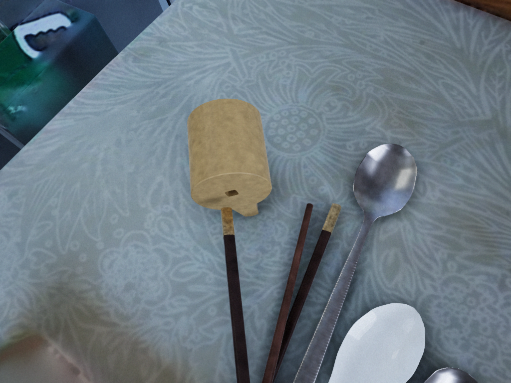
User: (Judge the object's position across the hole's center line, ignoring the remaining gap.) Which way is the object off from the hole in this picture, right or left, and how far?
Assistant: Left, 4.6 mm
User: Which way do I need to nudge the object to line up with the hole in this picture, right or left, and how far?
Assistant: Right, 4.6 mm
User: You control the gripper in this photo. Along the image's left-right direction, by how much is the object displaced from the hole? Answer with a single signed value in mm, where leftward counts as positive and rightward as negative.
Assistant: +4.6 mm
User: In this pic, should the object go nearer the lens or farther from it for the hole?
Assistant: Nearer
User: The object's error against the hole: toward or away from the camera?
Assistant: Away
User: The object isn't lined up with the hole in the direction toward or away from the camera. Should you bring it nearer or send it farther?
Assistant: Nearer
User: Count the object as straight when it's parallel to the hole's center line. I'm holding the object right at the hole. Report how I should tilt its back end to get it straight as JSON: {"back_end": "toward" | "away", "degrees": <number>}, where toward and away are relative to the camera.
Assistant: {"back_end": "away", "degrees": 15}
